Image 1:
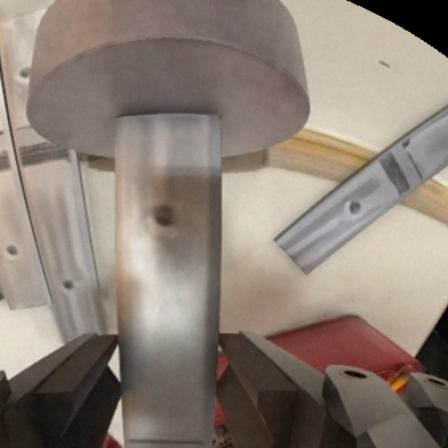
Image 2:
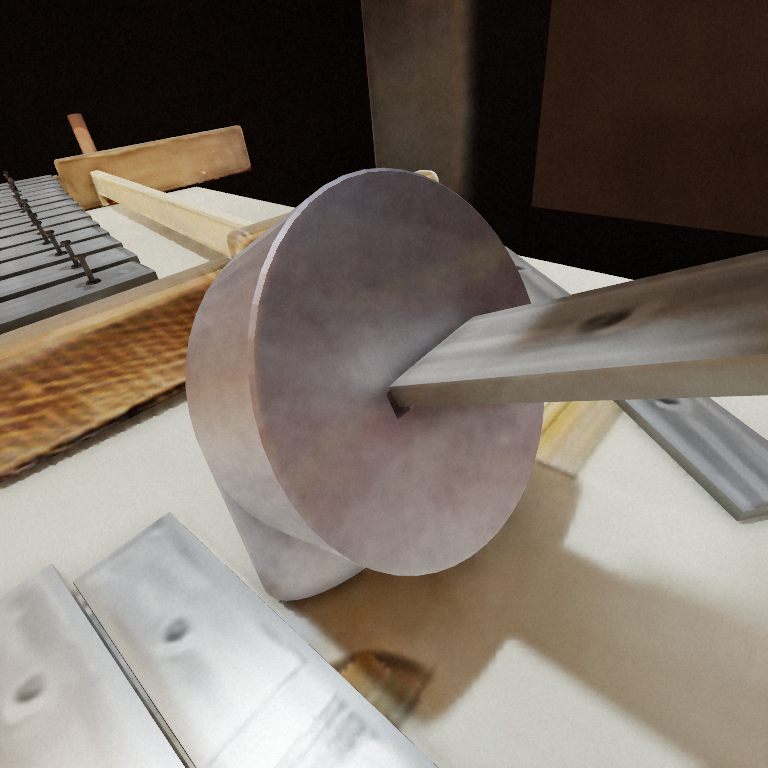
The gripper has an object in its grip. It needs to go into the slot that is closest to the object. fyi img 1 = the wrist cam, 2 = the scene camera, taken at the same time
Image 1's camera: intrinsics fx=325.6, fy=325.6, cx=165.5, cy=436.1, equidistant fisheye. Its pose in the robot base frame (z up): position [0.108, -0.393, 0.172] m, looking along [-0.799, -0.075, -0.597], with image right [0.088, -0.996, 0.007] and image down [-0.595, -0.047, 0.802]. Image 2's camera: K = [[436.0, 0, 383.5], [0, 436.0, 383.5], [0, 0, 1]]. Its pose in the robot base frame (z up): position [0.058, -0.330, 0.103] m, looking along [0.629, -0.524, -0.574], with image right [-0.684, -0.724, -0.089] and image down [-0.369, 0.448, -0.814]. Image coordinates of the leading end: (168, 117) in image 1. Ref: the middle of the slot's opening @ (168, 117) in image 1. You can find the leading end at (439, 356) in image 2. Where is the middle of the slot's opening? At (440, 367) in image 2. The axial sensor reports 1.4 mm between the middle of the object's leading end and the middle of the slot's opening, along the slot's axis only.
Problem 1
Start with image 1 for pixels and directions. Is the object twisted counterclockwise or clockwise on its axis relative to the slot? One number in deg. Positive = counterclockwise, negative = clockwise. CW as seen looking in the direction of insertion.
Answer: 3

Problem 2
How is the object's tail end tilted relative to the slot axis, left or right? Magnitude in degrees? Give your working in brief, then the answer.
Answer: Leading end at (168, 117)
50 mm back along its center line: (168, 254)
If it were straight, that would be at (169, 254)
The difference has a component of 1.5 px left
At about 3.21 px/mm, that's 1.5 / 3.21 = 0.5 mm
Its tail end leans asin(0.5 / 50) = 1° that way, so its leading end points right
Final answer: left, 1 deg

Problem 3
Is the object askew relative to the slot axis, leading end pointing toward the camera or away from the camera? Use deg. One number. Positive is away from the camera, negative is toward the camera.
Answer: 0

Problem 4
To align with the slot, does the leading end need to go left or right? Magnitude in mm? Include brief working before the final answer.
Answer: Leading end at (168, 117), slot at (168, 117)
Gap along the axis ≈ 1.4 mm
Pushed straight in, it lands at (168, 114)
Its miss has a component of 0.2 px left
Scale that way ≈ 3.11 px/mm
Offset = 0.2 / 3.11 = 0.1 mm
Final answer: right, 0.1 mm

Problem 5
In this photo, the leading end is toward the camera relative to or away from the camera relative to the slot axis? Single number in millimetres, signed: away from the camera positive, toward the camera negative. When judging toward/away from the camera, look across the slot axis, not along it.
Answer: -2.7
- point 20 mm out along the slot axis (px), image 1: (169, 166)
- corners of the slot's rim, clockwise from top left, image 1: (114, 115), (222, 115), (219, 123), (116, 123)
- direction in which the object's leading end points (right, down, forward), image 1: [0.00, -0.89, -0.46]
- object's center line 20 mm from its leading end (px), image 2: (516, 345)
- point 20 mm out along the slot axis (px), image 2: (515, 357)
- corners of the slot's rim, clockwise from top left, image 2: (384, 392), (475, 324), (484, 348), (397, 419)
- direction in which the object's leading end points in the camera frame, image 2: [-0.63, 0.06, 0.77]
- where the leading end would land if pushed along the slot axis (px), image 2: (435, 357)
